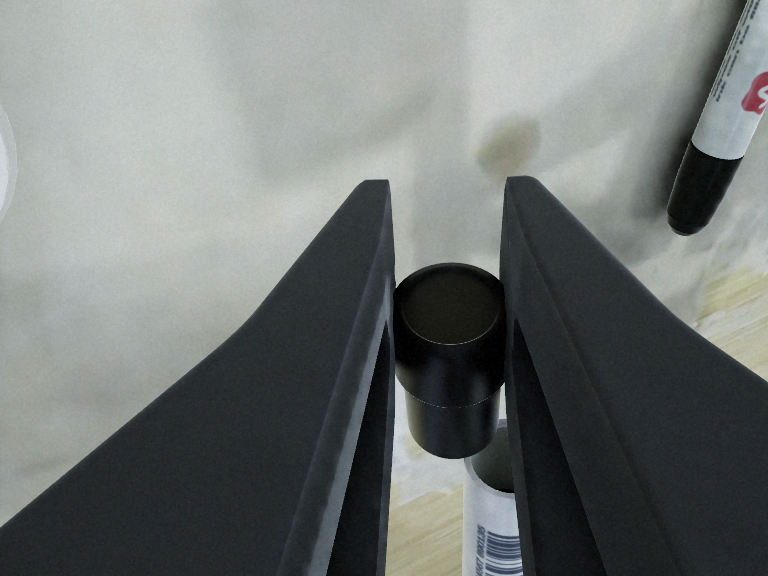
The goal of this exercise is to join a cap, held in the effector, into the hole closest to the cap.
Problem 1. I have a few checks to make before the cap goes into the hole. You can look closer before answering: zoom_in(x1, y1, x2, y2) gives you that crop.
zoom_in(180, 126, 630, 576)
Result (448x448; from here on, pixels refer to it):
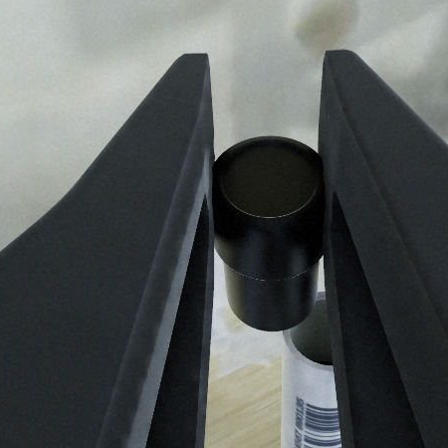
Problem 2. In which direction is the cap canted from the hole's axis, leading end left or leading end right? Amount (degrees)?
0°
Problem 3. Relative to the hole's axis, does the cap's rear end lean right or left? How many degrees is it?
0°
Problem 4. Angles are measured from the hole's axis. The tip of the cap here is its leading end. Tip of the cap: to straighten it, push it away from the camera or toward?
Toward
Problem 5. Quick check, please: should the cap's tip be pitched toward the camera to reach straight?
Yes
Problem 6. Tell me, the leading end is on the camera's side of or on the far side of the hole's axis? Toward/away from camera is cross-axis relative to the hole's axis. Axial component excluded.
camera's side
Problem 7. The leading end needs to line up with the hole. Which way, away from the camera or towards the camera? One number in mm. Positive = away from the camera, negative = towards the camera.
6.1
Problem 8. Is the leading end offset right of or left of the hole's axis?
left
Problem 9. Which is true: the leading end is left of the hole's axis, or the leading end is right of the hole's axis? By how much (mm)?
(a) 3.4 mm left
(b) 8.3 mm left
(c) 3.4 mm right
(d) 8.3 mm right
b
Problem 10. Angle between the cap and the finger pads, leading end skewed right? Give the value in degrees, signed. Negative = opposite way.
1
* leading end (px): [271, 293]
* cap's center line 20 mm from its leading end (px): [269, 200]
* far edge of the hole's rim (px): [330, 295]
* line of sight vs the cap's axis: 31°
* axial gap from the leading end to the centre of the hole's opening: 16.9 mm
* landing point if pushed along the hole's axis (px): [272, 360]
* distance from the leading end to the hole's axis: 10.2 mm
